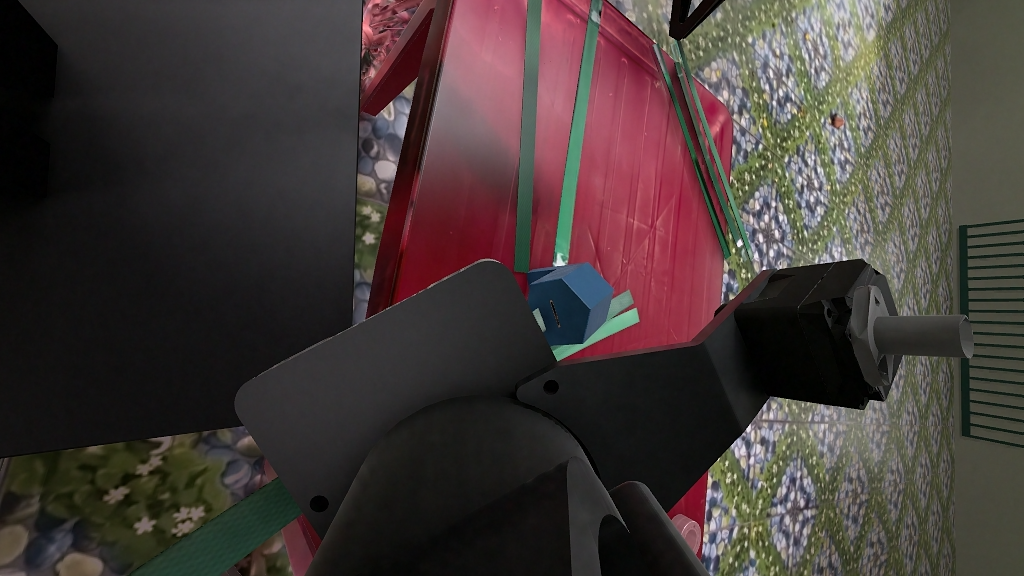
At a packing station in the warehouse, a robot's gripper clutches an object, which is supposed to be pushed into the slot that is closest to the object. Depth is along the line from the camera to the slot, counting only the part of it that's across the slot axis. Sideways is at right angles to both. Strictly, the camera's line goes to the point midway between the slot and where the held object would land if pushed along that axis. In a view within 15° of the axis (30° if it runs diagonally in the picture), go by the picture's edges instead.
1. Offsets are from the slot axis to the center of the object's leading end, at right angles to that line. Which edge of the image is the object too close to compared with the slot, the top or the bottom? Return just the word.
top

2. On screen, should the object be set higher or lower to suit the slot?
lower

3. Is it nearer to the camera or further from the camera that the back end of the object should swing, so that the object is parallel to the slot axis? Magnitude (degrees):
0 degrees

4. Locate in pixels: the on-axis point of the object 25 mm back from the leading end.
[520, 333]

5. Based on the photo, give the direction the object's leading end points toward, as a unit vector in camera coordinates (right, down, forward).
[0.59, -0.30, 0.75]

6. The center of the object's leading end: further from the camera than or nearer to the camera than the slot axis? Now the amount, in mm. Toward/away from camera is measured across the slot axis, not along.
3 mm further

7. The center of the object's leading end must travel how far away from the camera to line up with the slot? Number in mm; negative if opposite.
-3

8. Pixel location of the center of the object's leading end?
[542, 318]

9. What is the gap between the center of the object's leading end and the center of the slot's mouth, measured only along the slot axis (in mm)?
11

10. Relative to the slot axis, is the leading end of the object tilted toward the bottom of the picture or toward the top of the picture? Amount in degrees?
1 degree down

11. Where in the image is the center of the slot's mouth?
[555, 313]

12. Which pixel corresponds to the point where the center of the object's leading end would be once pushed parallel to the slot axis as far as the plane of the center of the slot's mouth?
[550, 313]
